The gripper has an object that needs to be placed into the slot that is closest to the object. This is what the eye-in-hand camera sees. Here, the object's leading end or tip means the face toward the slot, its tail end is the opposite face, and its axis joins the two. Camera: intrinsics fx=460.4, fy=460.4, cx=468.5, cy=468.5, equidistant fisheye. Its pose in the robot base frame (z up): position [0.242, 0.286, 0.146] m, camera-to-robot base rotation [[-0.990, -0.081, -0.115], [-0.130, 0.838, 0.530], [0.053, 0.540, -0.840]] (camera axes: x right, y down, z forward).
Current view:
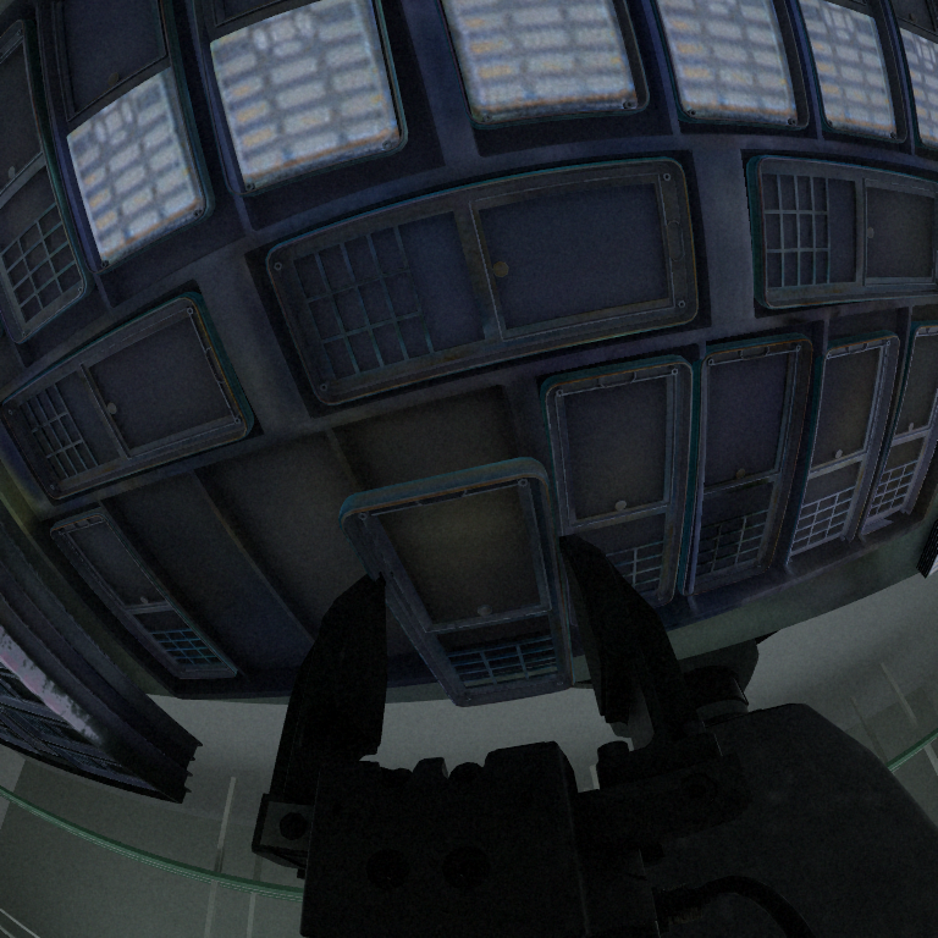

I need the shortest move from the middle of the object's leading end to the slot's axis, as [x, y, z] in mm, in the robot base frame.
[3.1, 3.8, 0.0]
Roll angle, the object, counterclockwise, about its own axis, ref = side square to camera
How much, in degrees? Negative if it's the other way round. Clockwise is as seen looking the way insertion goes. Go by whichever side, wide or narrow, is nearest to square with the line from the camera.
8
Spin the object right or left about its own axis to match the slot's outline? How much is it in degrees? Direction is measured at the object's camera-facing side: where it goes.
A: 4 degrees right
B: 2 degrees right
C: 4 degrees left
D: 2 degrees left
D
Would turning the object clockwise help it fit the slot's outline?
No.
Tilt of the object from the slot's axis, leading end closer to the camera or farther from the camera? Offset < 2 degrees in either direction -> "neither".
Closer
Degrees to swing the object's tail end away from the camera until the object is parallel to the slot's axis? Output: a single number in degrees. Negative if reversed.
-5
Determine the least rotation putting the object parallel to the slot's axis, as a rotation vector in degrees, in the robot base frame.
[5, 1, 0]
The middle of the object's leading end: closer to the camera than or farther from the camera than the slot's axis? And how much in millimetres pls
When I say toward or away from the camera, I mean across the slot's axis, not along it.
Closer, 3.1 mm
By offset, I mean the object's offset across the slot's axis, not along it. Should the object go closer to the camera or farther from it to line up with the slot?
Farther
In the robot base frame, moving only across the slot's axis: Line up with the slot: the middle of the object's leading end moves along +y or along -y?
+y
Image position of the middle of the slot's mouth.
(470, 556)
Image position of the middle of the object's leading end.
(485, 612)
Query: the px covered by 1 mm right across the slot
2.5
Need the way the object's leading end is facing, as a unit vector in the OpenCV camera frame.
[-0.06, -0.61, 0.79]
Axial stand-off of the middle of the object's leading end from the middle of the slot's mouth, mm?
32.3 mm
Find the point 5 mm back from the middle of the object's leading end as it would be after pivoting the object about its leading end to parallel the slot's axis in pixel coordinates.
(487, 623)
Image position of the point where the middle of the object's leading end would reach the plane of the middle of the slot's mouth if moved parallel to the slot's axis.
(479, 550)
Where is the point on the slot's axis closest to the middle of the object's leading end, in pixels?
(475, 618)
